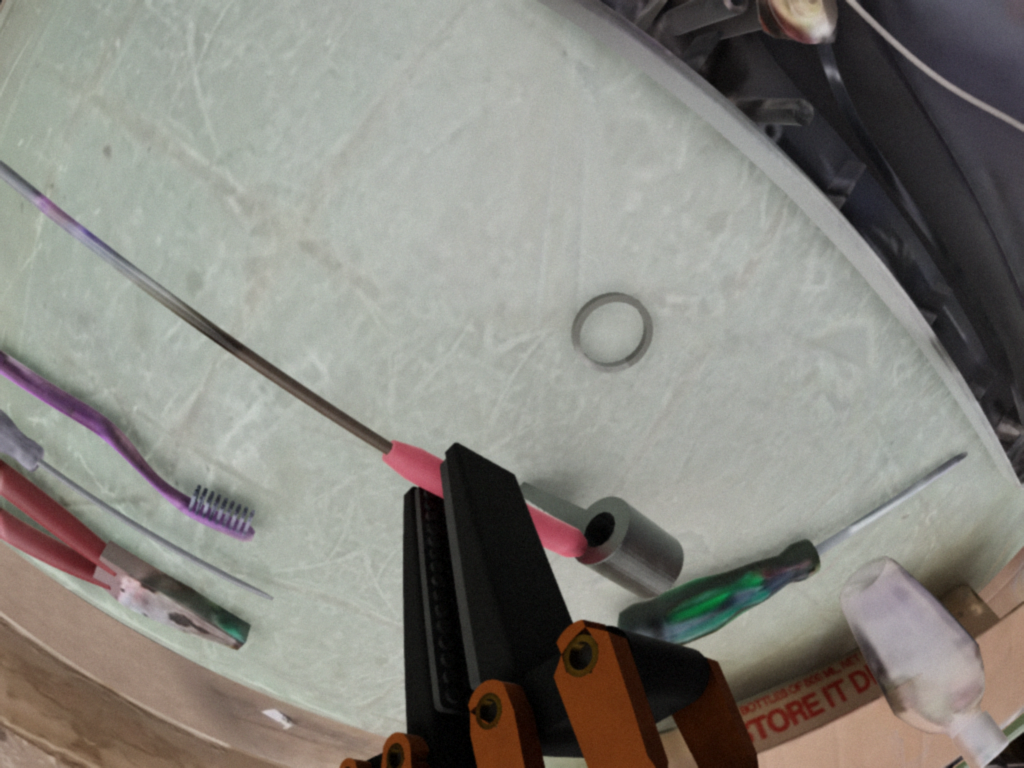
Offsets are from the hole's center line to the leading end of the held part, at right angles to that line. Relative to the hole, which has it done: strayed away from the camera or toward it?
away

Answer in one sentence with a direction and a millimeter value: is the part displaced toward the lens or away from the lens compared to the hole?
It is displaced 2 mm away from the lens.

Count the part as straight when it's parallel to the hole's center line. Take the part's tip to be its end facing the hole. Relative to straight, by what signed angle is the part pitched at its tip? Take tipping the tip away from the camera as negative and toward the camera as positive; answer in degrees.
-5.1°

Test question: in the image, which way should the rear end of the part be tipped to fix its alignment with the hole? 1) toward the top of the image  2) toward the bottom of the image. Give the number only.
1

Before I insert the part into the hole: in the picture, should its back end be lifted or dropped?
Lifted

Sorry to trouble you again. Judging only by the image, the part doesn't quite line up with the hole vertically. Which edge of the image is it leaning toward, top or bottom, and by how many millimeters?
Bottom, 8 mm

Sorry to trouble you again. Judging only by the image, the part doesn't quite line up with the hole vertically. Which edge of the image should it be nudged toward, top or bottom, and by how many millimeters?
Top, 8 mm

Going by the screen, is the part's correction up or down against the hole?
The correction is up on the screen.
